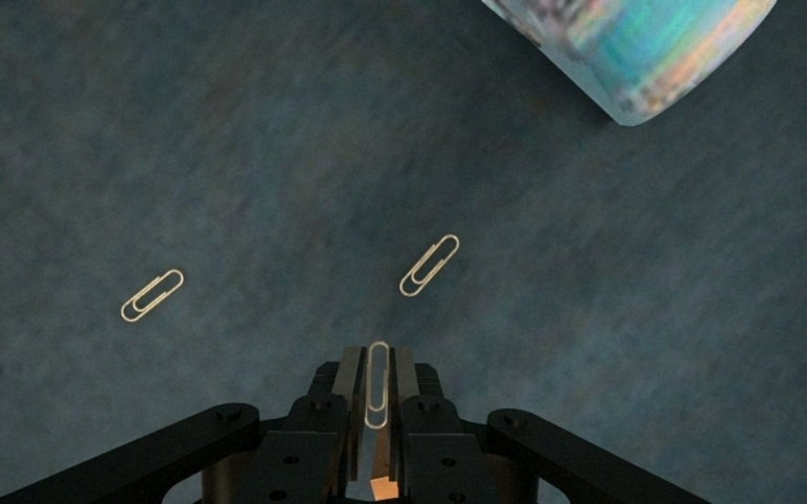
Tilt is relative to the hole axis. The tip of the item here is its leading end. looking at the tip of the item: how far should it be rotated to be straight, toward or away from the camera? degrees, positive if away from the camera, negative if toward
-3°
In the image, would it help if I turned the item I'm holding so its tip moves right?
Yes
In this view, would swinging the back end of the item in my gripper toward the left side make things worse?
No
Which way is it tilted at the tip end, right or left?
left
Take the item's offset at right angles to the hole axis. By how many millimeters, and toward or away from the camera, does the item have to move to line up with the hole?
5 mm away from the camera.
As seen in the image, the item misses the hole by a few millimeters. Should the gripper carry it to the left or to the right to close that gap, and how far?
To the right, 3 mm
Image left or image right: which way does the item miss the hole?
Image left
